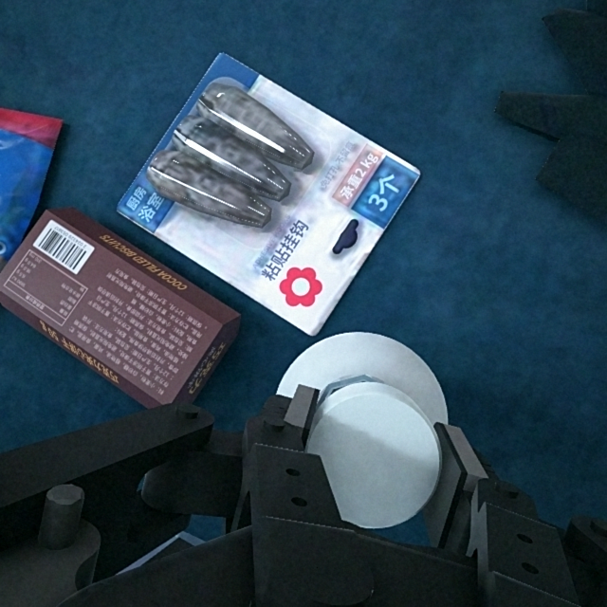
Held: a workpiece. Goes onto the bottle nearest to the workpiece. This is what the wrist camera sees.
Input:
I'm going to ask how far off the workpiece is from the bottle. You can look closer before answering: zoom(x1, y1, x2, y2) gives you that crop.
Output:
zoom(220, 330, 460, 570)
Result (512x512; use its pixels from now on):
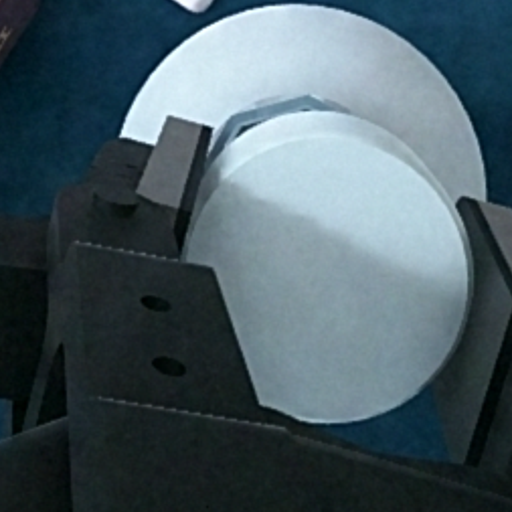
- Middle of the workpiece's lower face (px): (318, 243)
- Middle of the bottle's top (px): (297, 201)
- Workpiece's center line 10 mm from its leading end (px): (322, 261)
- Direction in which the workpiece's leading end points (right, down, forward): [0.07, 0.03, 1.00]
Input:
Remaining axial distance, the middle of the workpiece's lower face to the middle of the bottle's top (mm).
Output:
Hard to tell when looking along the axis: about 0 to 18 mm. A side view would settle it.
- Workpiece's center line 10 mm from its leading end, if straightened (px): (320, 249)
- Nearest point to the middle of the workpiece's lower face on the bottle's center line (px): (297, 203)
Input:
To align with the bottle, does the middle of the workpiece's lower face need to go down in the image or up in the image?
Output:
Up
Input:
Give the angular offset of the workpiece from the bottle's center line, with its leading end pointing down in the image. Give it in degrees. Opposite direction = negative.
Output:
-9
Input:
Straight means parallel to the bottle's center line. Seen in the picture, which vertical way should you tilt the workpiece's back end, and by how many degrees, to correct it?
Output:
Up, 9°
